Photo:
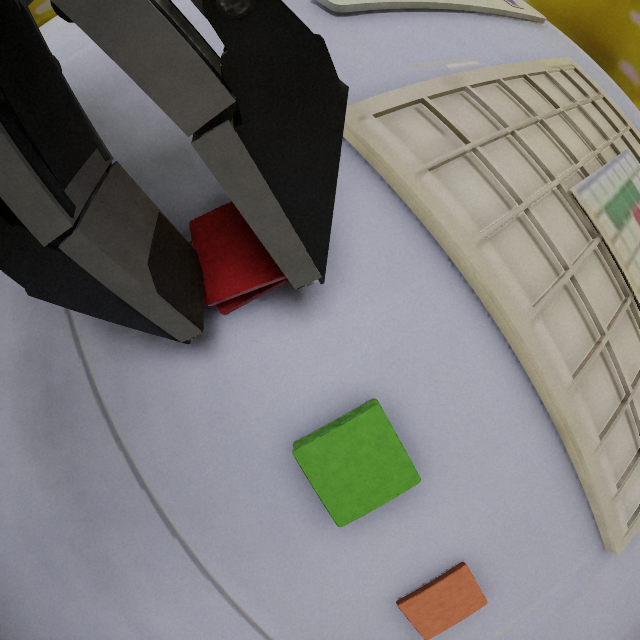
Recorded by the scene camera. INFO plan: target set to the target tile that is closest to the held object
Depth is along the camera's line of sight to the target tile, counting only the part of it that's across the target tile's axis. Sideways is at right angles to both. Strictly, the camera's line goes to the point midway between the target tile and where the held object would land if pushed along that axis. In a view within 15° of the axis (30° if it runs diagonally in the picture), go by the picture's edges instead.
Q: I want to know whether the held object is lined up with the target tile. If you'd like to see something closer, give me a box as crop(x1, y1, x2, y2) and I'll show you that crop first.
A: crop(110, 190, 330, 410)
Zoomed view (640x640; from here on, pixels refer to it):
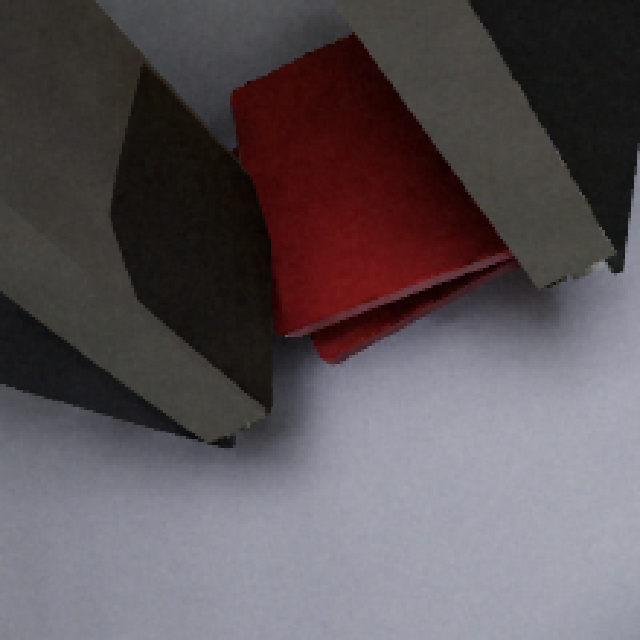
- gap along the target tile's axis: 6.3 mm
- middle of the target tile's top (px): [383, 189]
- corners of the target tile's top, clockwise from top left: [224, 150], [444, 35], [561, 235], [321, 364]

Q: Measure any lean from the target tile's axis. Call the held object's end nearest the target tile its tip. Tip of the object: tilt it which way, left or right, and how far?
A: 15° to the left

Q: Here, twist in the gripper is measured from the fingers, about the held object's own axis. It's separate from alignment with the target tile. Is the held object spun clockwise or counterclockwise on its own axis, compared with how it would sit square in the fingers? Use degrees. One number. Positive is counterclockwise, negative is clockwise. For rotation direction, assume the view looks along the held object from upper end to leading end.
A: -5
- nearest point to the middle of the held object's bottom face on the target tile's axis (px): [370, 163]
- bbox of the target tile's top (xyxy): [224, 35, 561, 364]
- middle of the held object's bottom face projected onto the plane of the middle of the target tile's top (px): [391, 191]

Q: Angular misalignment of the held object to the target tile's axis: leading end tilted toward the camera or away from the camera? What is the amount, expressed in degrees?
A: 0°

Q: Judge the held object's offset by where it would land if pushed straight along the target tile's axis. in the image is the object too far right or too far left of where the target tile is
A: too far right

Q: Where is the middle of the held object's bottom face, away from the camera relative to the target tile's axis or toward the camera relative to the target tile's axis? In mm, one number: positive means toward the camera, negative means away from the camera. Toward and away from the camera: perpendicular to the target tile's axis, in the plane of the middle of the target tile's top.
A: 0.6

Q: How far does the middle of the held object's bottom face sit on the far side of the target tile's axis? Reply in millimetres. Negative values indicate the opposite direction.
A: -0.6
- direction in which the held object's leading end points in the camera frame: [0.19, 0.06, 0.98]

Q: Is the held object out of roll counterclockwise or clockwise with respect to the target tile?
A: clockwise

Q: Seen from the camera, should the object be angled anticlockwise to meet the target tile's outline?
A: Yes
